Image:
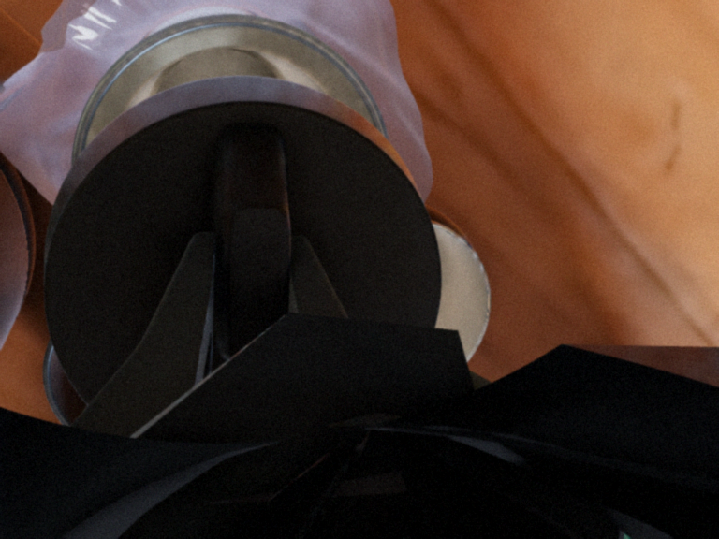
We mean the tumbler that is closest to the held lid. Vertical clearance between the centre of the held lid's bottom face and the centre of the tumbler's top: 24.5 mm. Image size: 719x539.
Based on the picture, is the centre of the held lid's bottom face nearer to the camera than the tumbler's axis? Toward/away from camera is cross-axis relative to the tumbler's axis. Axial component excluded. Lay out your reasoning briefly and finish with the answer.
Leading end at [245, 268], tumbler at [237, 180]
Gap along the axis ≈ 24.5 mm
Pushed straight on, it lands at [238, 232]
Its miss has a component of 51.1 px further from the camera
Scale that way ≈ 4.4 px/mm
Offset = 51.1 / 4.4 = 11.6 mm
Final answer: no
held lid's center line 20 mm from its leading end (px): [253, 306]
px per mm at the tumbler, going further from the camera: 4.5
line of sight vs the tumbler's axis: 14 degrees
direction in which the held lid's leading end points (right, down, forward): [-0.19, -0.34, 0.92]
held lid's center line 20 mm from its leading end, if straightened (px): [252, 305]
